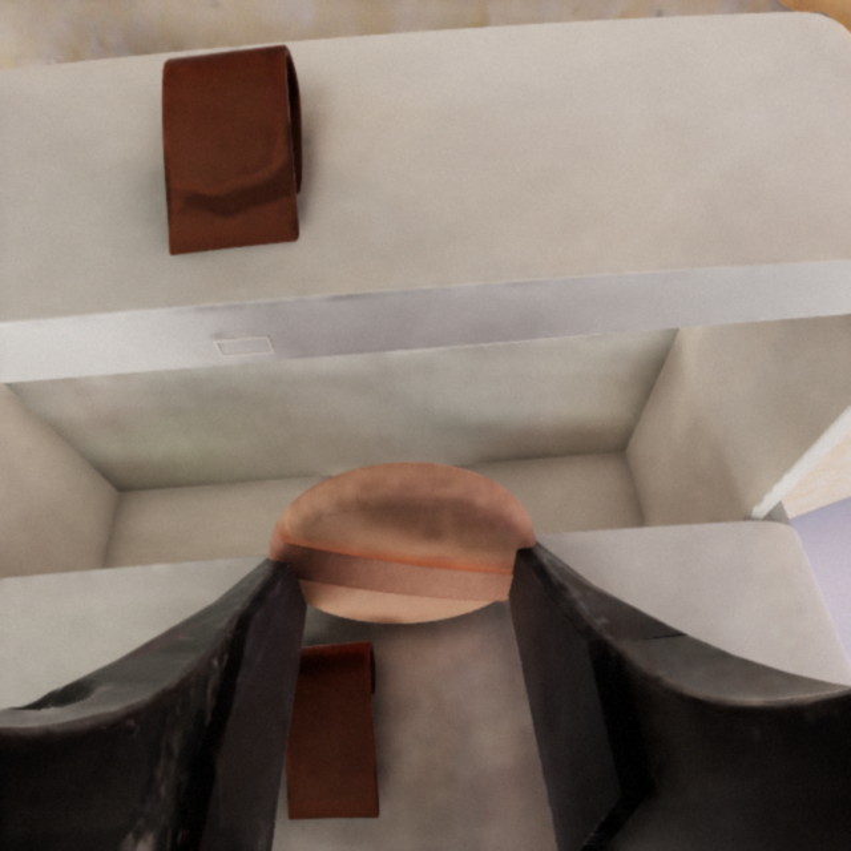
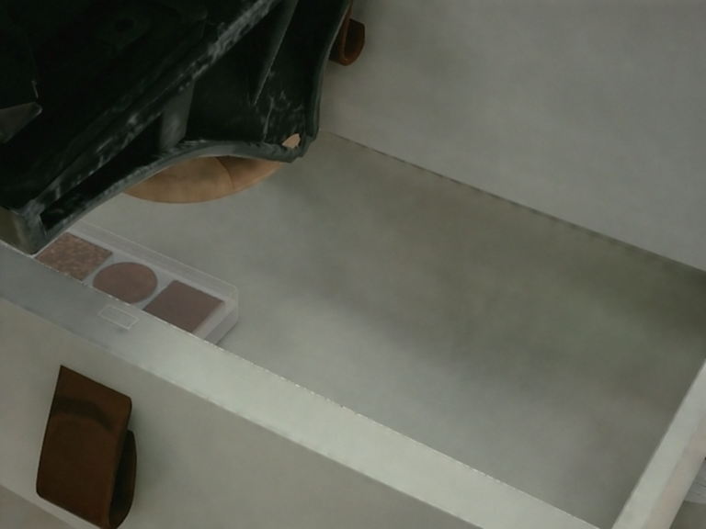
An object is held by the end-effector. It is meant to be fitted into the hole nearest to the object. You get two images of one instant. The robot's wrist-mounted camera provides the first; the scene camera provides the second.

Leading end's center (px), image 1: (405, 535)
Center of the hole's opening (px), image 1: (307, 478)
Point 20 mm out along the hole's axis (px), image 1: (303, 563)
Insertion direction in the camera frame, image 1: [-0.06, -0.84, 0.53]
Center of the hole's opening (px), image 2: (240, 210)
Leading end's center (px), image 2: (192, 126)
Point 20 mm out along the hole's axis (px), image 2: (239, 144)
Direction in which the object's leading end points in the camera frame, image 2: [0.03, 0.66, 0.75]
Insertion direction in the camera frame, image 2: [-0.05, 0.76, 0.65]
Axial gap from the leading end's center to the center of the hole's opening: 0.0118 m
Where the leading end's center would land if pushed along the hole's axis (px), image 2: (193, 163)
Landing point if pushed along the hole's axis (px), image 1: (402, 489)
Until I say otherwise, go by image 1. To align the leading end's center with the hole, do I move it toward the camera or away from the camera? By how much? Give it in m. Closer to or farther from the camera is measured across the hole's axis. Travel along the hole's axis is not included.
0.0062 m toward
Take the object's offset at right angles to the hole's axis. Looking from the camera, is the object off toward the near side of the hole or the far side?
Far side
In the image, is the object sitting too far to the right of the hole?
Yes
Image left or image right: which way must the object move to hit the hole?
Image left
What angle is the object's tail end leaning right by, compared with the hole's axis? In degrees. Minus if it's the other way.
-1
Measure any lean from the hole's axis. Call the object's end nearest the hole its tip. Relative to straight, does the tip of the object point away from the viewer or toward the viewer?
away
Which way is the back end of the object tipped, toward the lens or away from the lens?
Toward the lens
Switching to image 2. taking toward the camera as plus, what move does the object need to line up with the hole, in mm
+19.8 mm
